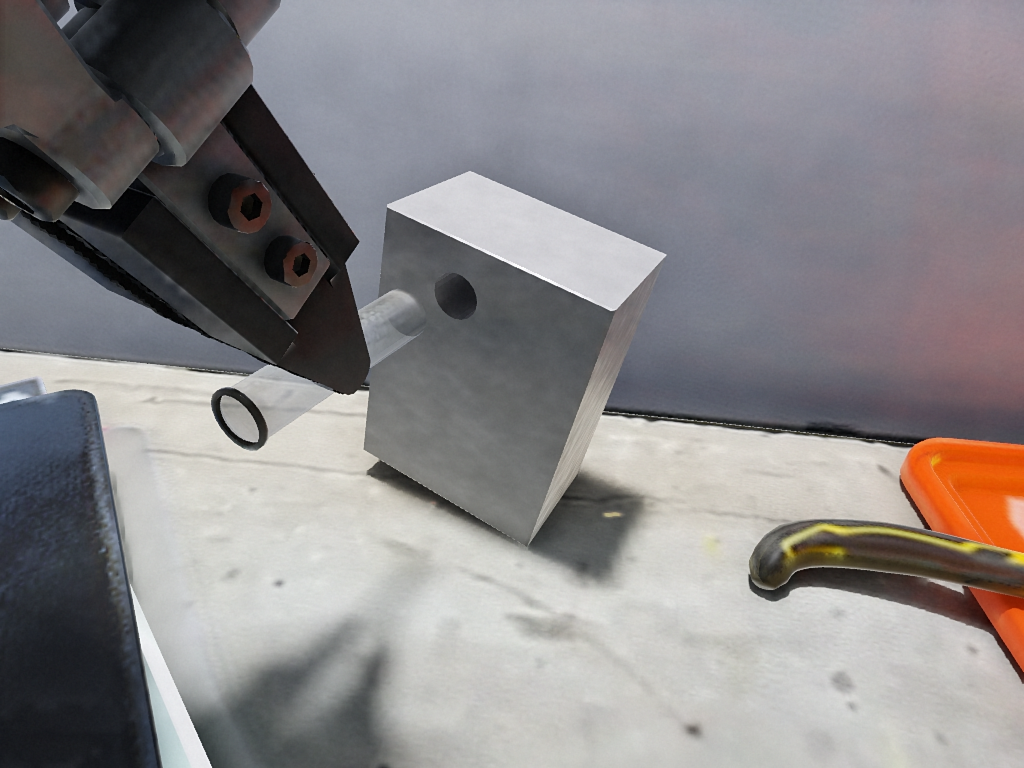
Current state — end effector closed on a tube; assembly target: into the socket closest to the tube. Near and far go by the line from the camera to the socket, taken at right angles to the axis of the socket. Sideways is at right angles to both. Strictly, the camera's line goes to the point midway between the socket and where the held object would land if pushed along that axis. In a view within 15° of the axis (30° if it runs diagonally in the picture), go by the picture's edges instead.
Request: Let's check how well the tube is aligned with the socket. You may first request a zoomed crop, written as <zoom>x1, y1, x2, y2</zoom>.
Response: <zoom>240, 160, 550, 470</zoom>
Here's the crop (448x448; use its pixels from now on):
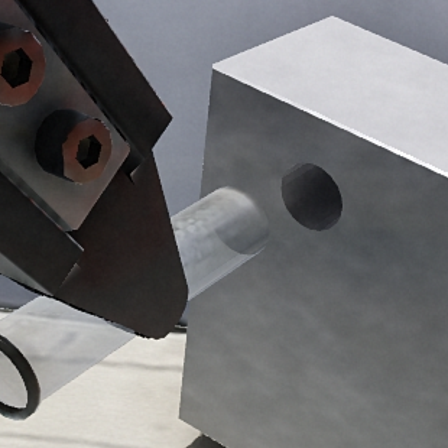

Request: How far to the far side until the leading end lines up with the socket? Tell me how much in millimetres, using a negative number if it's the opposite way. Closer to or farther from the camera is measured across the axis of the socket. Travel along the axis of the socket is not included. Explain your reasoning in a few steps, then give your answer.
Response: Leading end at [238, 221], socket at [311, 197]
Gap along the axis ≈ 15.9 mm
Pushed straight in, it lands at [298, 182]
Its miss has a component of 2.5 px to the far side
Scale that way ≈ 4.81 px/mm
Offset = 2.5 / 4.81 = 0.5 mm
Answer: -0.5

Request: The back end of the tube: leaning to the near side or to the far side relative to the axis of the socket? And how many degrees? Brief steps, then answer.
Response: Leading end at [238, 221]
30 mm back along its center line: [89, 316]
If it were straight, that would be at [89, 316]
The difference has a component of 0.0 px to the far side
At about 4.86 px/mm, that's 0.0 / 4.86 = 0.0 mm
Its back end leans asin(0.0 / 30) = 0° that way
Answer: 0°

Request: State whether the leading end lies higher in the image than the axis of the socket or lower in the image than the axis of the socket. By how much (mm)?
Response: Higher, 2.9 mm

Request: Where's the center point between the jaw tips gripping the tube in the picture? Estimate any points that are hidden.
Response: [147, 310]

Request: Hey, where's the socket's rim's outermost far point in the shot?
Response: [288, 211]

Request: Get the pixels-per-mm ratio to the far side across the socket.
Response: 4.8

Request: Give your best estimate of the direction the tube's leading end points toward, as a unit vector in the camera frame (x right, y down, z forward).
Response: [0.47, -0.47, 0.75]

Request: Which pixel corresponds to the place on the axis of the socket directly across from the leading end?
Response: [252, 236]

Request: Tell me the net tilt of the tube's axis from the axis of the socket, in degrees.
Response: 0°
